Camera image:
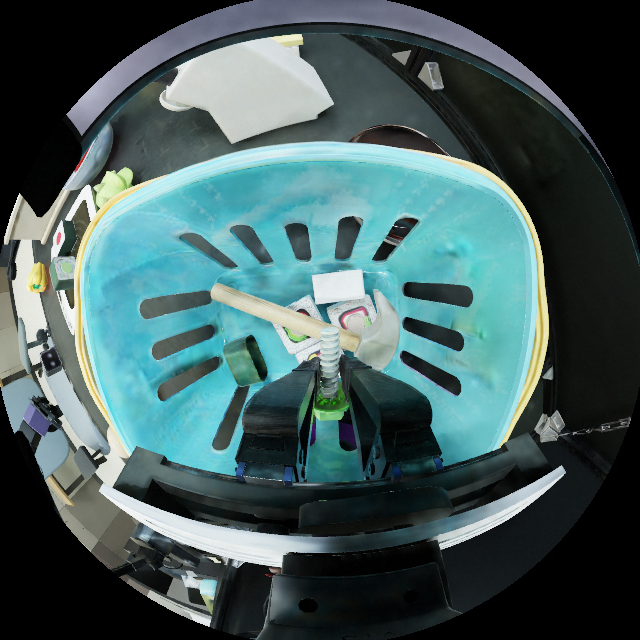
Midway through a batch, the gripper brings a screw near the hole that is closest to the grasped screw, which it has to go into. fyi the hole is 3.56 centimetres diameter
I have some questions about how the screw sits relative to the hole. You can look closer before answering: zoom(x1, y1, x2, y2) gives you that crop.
zoom(220, 290, 470, 540)
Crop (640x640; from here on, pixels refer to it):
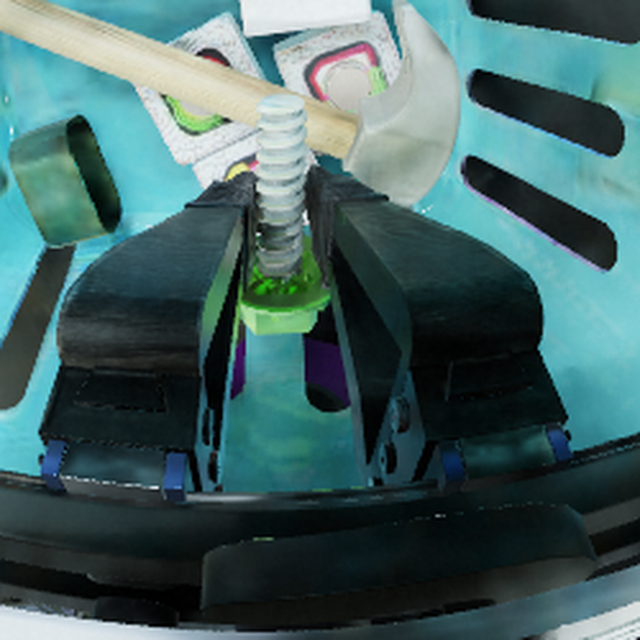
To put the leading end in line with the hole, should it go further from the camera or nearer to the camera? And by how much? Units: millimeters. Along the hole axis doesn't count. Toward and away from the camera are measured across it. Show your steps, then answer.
Leading end at (279, 304), hole at (288, 417)
Gap along the axis ≈ 56.5 mm
Pushed straight in, it lands at (277, 446)
Its miss has a component of 28.9 px nearer to the camera
Scale that way ≈ 2.06 px/mm
Offset = 28.9 / 2.06 = 14.0 mm
Answer: further, 14.0 mm
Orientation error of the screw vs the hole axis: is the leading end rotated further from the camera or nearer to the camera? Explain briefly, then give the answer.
If it were straight, the screw would be seen about 57° from end-on
It's seen about 48° from end-on
Its rear end leans 57 - 48 = 9° nearer to the camera, so its leading end points further from the camera
Answer: further
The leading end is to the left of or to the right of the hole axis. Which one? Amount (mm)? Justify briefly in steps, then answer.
Leading end at (279, 304), hole at (288, 417)
Gap along the axis ≈ 56.5 mm
Pushed straight in, it lands at (277, 446)
Its miss has a component of 9.8 px to the left
Scale that way ≈ 3.07 px/mm
Offset = 9.8 / 3.07 = 3.2 mm
Answer: left, 3.2 mm
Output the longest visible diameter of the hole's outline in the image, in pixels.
106 px
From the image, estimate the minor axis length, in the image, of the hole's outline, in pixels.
70 px
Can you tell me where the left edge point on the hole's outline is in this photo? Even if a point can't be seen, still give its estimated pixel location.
(234, 416)
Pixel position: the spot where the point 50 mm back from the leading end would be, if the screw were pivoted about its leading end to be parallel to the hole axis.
(279, 126)
